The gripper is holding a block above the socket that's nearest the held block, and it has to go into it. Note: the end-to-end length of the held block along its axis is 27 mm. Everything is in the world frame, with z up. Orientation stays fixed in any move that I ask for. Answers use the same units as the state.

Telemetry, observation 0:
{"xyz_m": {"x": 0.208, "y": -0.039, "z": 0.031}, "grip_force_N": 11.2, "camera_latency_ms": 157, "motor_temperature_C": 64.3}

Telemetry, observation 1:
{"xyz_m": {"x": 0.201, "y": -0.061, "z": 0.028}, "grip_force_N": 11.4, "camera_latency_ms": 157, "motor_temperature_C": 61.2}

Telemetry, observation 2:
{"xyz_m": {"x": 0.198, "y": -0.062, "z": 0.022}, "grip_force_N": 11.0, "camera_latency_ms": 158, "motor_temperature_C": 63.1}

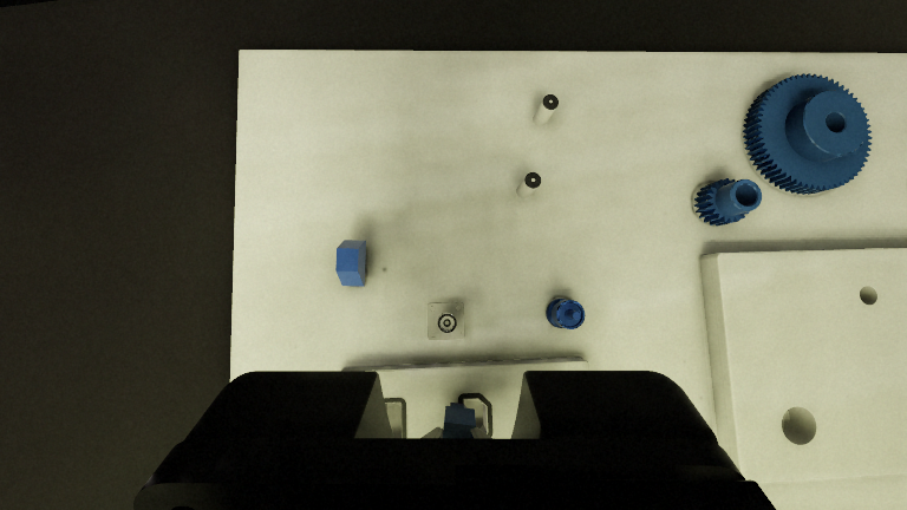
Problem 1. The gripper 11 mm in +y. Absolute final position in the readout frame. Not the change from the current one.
{"x": 0.198, "y": -0.051, "z": 0.022}

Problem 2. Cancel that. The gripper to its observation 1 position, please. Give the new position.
{"x": 0.201, "y": -0.061, "z": 0.028}
